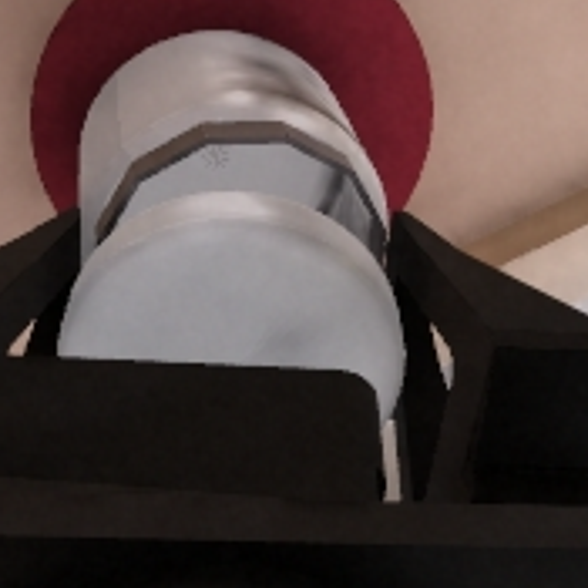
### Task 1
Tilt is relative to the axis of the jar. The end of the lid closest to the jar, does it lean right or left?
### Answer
It leans right.
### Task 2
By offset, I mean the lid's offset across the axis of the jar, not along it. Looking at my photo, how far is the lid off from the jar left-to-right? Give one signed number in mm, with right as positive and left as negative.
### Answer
-4.7 mm
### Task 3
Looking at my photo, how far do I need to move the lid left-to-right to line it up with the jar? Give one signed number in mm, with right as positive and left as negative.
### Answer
+4.7 mm
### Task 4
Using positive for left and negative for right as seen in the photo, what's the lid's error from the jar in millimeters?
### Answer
+4.7 mm
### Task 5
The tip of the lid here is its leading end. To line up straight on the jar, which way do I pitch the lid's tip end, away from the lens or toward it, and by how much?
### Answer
Toward the lens, 3°
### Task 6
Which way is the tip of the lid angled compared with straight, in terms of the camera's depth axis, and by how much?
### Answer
Away from the camera, 3°
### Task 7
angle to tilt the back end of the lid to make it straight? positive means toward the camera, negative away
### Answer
-3°
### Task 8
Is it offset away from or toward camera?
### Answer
Away
